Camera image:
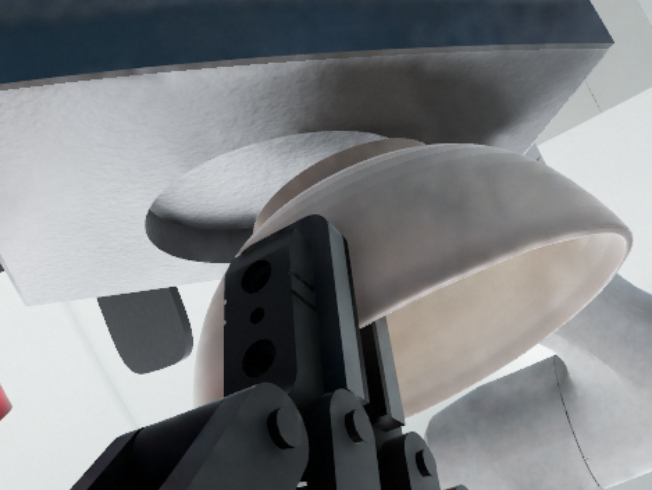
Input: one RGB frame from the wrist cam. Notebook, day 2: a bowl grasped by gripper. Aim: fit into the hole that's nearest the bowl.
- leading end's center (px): (346, 203)
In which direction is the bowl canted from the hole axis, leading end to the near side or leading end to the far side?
far side
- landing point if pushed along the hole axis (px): (340, 182)
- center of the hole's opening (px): (280, 206)
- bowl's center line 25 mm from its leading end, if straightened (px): (370, 285)
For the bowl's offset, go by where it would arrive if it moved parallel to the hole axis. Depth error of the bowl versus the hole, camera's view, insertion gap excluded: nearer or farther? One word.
nearer
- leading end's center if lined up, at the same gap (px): (286, 227)
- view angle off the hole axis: 65°
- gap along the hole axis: 7.0 mm
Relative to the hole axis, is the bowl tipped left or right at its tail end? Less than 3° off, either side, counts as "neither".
right
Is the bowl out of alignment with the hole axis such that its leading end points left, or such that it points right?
left
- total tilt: 10°
